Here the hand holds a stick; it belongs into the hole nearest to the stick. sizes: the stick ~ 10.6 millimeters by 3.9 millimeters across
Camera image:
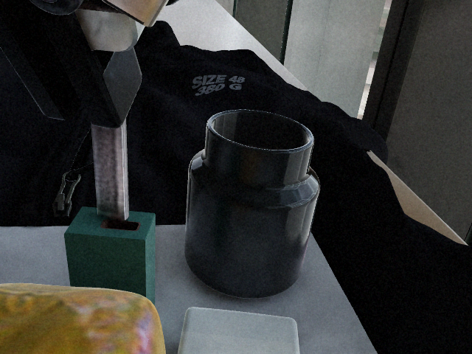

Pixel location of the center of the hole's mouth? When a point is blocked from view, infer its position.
(120, 225)

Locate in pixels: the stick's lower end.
(113, 217)

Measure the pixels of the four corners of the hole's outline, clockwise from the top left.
(105, 219), (139, 222), (136, 230), (101, 227)

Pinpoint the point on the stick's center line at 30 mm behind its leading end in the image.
(109, 136)

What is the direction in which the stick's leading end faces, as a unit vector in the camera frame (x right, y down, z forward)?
[-0.09, 0.88, 0.46]

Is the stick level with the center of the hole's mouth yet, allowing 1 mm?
yes

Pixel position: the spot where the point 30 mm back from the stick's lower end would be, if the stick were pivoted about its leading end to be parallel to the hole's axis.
(109, 137)

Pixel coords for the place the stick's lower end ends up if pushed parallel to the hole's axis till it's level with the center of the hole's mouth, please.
(113, 217)

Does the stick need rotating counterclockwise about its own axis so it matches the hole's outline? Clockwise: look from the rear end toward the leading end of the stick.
yes

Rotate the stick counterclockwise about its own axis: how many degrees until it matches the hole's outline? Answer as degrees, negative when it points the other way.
+11

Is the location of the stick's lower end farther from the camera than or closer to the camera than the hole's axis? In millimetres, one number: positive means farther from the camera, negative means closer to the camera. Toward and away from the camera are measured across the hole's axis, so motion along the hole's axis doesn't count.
+5.0

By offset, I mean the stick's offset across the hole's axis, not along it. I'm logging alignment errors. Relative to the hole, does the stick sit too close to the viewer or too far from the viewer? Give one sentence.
It sits too far from the viewer.

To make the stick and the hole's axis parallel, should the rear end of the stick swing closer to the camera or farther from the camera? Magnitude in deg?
closer, 1°

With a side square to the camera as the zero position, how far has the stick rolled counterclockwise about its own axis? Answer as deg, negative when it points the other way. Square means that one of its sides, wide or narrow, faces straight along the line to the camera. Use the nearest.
-29
